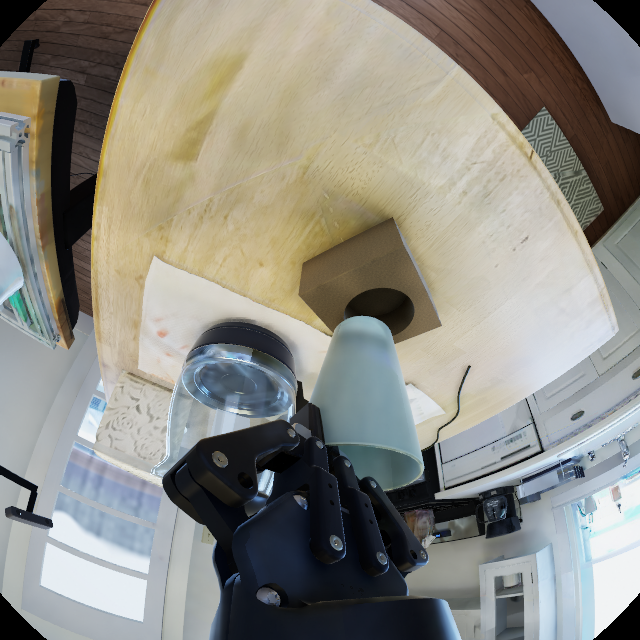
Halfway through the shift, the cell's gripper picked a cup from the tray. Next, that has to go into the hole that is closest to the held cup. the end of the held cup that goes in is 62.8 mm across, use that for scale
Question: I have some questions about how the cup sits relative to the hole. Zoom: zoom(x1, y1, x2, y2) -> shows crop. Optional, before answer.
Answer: zoom(160, 220, 470, 530)
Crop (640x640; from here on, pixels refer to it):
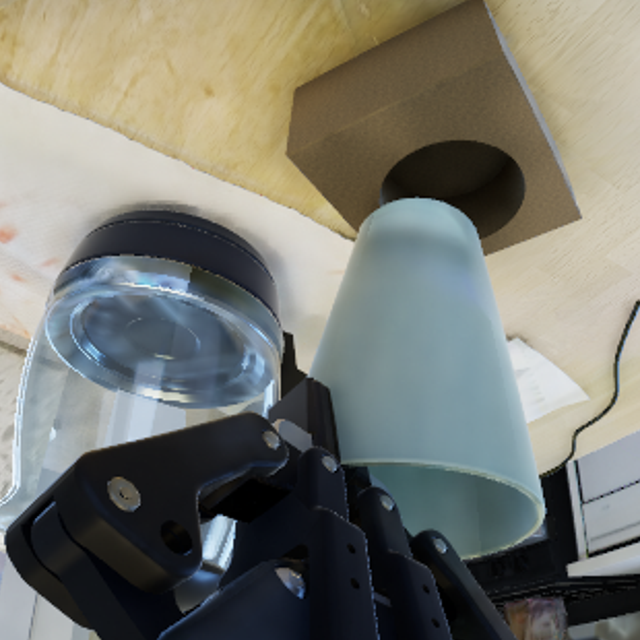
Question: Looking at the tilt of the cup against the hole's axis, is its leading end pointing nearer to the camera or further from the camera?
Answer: further
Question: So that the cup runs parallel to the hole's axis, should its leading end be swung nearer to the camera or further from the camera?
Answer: nearer
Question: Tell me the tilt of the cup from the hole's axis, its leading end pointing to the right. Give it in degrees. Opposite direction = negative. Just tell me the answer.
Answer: 4
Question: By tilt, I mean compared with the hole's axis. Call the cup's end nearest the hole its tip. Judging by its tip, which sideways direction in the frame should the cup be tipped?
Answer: Left
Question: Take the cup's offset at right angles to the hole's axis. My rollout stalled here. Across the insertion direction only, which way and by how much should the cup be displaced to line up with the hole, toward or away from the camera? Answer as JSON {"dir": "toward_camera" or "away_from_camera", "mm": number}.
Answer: {"dir": "toward_camera", "mm": 8.3}
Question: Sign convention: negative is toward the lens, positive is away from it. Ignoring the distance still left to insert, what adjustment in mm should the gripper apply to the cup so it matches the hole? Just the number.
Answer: -8.3
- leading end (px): (417, 245)
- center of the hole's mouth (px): (453, 197)
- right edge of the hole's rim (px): (525, 188)
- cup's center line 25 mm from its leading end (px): (416, 286)
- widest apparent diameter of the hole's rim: 147 px
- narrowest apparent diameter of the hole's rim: 104 px
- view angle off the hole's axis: 46°
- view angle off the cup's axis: 43°
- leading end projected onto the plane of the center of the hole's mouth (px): (415, 214)
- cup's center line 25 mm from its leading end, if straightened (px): (421, 290)
